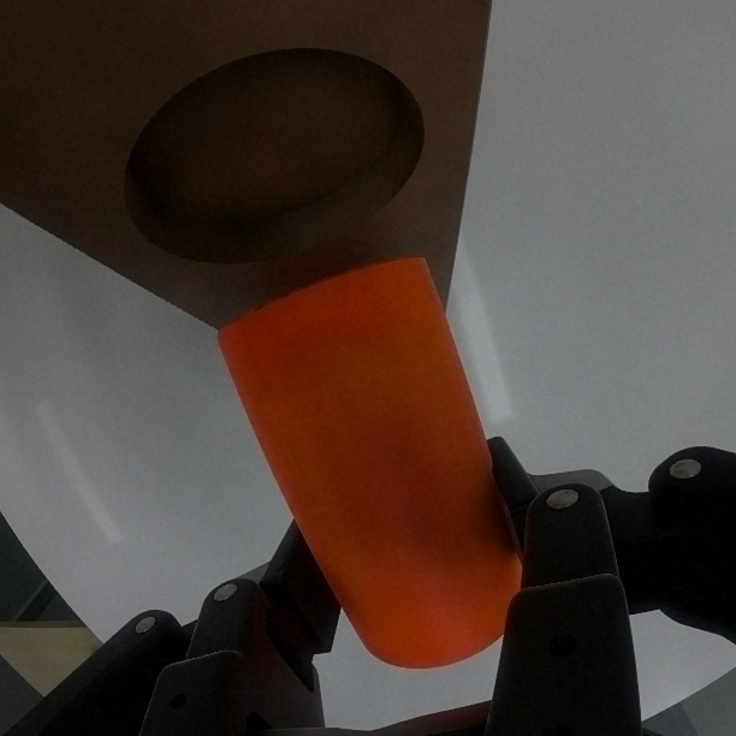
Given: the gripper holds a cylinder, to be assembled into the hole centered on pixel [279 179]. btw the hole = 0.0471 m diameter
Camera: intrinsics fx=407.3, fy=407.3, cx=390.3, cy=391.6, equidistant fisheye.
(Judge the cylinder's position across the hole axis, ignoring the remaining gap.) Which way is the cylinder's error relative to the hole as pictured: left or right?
Right
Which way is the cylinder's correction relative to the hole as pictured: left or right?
Left
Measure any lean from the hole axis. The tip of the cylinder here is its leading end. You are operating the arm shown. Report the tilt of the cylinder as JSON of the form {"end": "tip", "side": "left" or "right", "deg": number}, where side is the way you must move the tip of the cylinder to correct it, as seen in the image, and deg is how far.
{"end": "tip", "side": "right", "deg": 2}
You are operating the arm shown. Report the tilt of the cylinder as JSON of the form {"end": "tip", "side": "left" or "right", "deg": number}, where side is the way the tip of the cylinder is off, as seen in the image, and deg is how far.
{"end": "tip", "side": "left", "deg": 2}
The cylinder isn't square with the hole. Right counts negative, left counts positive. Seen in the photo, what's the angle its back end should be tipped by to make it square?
2°
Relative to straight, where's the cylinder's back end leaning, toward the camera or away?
It's leaning away from the camera.
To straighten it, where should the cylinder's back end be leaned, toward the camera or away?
It should be leaned toward the camera.
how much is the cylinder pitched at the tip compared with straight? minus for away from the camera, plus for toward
+18°
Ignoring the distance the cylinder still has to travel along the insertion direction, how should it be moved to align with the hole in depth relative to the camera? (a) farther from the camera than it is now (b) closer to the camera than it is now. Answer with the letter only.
b
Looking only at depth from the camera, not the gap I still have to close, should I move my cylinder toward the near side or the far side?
Toward the near side.
